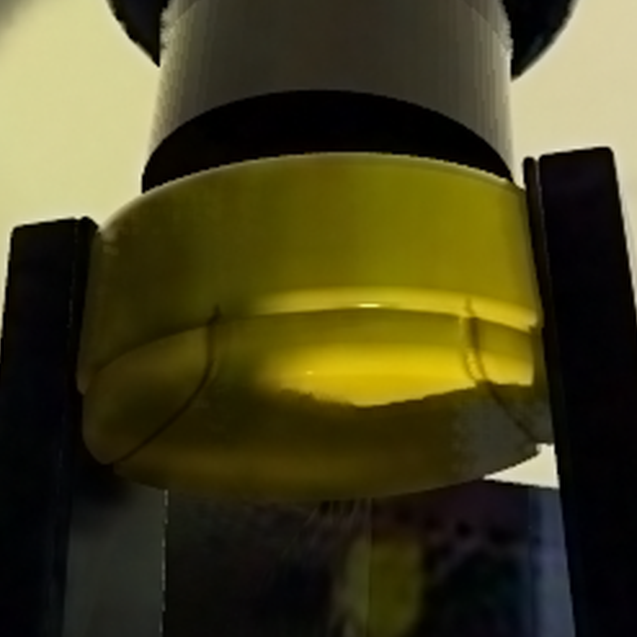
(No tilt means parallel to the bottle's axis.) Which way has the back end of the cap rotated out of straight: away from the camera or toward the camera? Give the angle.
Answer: Away from the camera, 8°
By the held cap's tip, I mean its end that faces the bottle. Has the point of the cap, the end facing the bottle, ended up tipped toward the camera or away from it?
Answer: Toward the camera
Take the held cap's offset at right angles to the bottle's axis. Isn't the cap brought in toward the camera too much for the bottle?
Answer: No
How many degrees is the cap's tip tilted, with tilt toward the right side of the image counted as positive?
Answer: -5°
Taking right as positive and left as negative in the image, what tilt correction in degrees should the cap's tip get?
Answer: 5°
